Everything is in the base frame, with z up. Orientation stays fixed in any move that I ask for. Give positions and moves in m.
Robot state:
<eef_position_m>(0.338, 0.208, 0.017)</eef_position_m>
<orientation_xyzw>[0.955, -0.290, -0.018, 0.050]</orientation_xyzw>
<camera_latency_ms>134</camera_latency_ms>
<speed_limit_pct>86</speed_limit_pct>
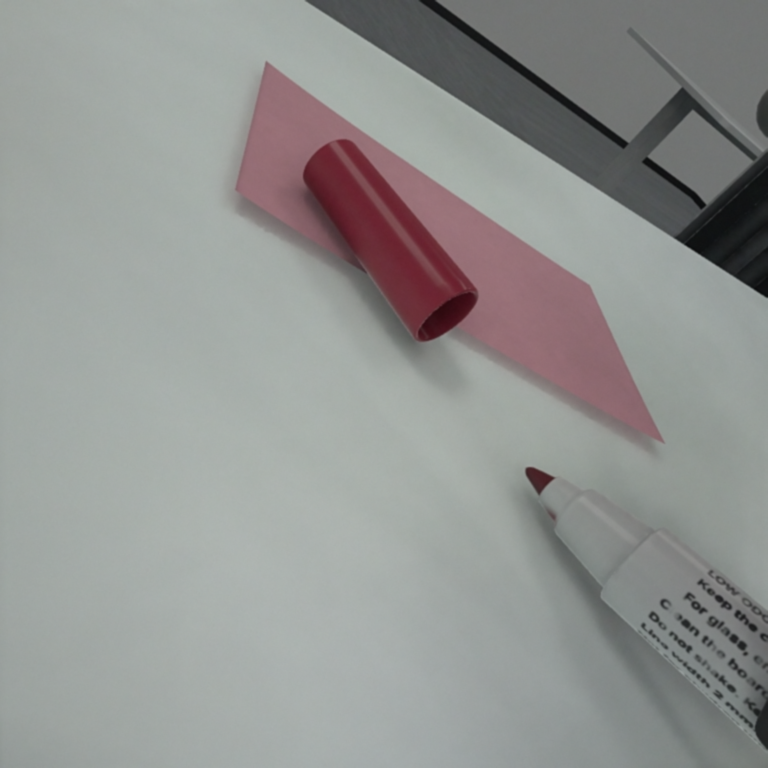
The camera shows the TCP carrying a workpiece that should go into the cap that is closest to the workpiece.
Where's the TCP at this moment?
(0.338, 0.208, 0.017)
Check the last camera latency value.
134 ms
